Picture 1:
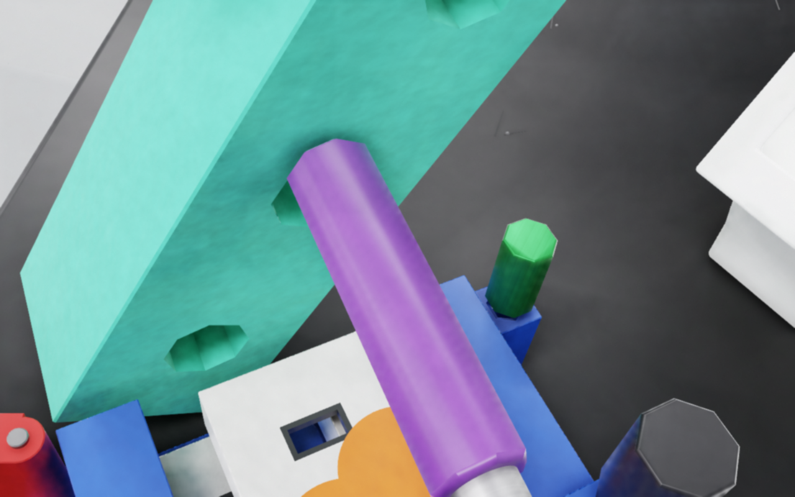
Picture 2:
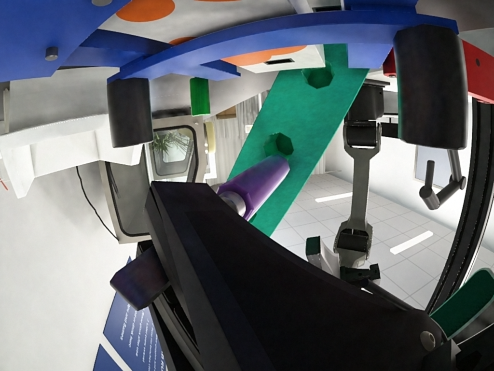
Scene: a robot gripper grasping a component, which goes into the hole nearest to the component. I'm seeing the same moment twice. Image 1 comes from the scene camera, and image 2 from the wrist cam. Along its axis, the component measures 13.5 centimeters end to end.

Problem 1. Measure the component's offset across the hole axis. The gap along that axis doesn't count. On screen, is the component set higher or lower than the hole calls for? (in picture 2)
lower
